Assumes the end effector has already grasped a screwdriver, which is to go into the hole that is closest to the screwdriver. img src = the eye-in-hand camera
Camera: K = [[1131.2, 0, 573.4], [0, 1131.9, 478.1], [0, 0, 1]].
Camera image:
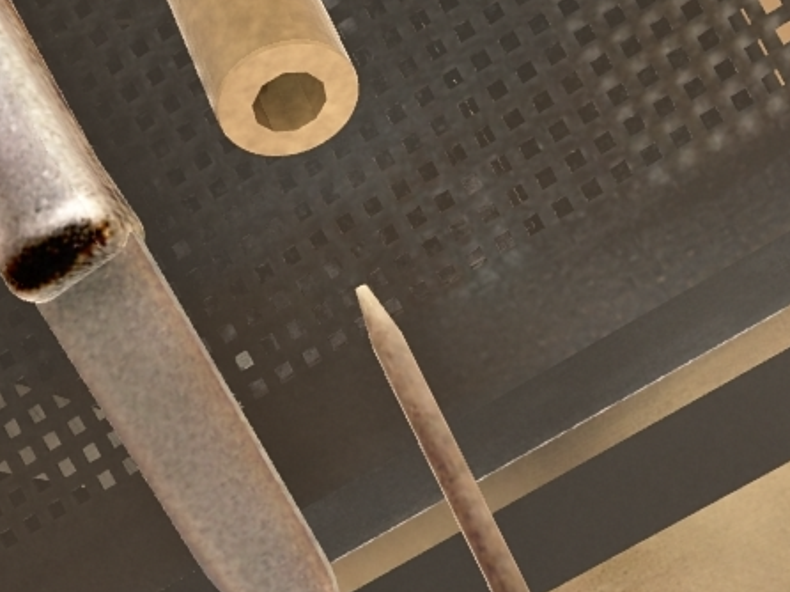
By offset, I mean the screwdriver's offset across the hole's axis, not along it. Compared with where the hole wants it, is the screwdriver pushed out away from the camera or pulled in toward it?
Pushed out

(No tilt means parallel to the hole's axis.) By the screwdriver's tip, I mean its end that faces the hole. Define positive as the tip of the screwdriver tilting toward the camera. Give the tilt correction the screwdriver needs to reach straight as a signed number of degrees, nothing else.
-9.4

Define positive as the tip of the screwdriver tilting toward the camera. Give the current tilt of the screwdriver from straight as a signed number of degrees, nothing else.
9.4

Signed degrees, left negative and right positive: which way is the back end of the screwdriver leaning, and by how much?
+1.7°
